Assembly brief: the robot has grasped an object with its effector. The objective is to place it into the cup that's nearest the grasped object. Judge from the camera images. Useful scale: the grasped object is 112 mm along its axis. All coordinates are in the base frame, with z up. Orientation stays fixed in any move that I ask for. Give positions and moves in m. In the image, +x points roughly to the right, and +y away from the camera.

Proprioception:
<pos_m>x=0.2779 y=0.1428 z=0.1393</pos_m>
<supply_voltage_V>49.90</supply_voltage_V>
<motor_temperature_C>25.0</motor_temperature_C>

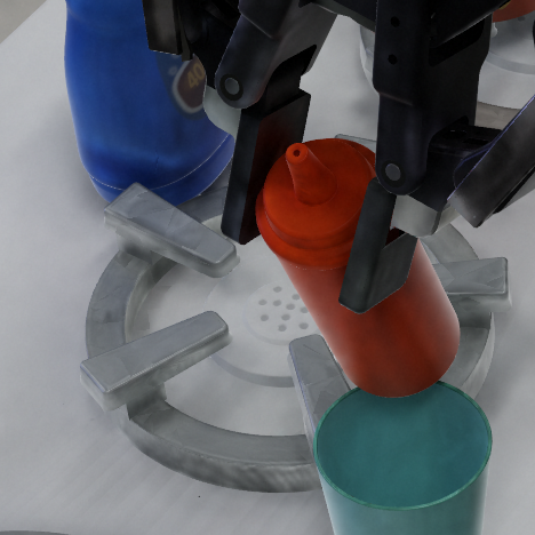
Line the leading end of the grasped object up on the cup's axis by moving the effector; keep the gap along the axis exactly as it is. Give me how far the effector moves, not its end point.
x=0.0039 y=-0.0294 z=0.0000

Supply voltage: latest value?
49.90 V
